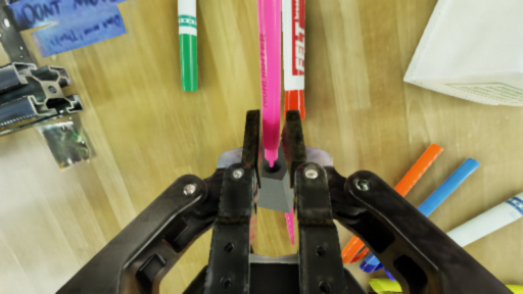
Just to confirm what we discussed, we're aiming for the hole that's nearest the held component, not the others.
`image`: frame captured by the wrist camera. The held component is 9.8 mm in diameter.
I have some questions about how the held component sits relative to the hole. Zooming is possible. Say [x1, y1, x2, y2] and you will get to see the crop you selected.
[210, 90, 320, 200]
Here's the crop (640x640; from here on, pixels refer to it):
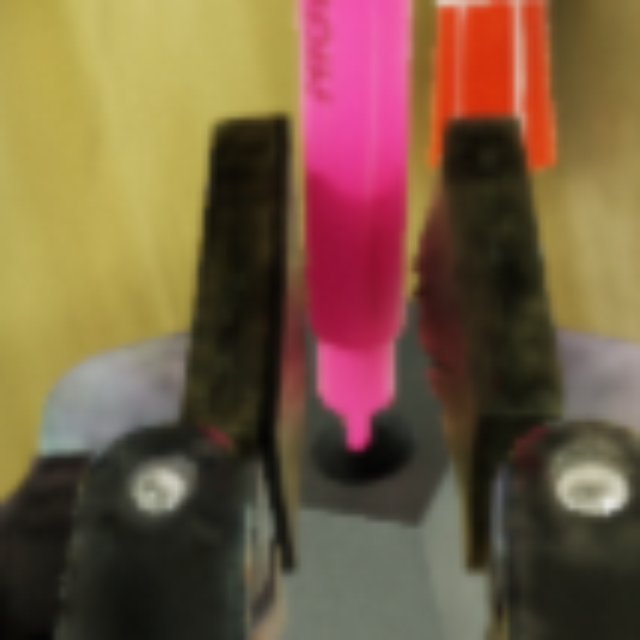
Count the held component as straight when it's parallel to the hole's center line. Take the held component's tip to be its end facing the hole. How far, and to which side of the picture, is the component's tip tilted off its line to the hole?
9° to the left
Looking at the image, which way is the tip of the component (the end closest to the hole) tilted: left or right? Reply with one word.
left
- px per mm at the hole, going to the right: 8.7
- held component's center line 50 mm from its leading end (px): (351, 65)
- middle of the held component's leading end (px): (357, 446)
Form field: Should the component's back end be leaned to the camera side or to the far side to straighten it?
The back end should be leaned 9° to the far side.
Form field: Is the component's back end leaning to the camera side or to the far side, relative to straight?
The back end leans 9° to the camera side.
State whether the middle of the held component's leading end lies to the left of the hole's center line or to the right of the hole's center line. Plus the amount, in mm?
left, 1 mm
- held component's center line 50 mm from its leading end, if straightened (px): (253, 42)
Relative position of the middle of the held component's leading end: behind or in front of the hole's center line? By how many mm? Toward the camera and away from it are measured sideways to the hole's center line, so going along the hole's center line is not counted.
in front, 2 mm
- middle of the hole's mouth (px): (364, 446)
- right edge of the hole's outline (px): (418, 433)
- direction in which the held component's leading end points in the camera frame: [0.04, 0.72, 0.69]
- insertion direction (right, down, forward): [0.21, 0.79, 0.58]
